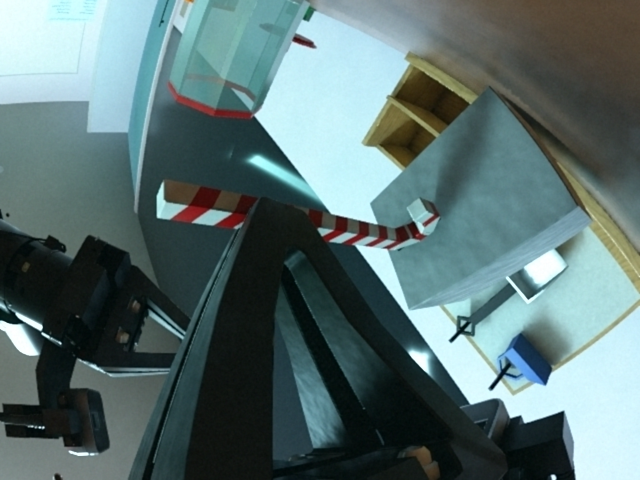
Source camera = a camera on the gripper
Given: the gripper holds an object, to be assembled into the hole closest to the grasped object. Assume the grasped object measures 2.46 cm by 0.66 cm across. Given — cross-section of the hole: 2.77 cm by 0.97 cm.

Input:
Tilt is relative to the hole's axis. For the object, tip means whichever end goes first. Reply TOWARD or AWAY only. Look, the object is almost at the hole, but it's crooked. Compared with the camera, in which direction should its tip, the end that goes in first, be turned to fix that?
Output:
TOWARD

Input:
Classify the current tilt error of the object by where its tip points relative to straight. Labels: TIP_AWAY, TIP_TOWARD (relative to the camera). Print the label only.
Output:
TIP_AWAY

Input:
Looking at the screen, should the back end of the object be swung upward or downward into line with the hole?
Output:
downward

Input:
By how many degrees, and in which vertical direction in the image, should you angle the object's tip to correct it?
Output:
4° up

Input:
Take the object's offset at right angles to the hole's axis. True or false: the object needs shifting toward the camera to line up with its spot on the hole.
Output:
False
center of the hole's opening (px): (414, 227)
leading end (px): (423, 230)
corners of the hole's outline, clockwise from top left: (391, 233), (432, 200), (441, 219), (398, 251)
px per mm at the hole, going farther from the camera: 1.7
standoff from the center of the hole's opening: 5.7 mm
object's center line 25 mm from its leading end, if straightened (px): (380, 224)
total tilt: 9 degrees
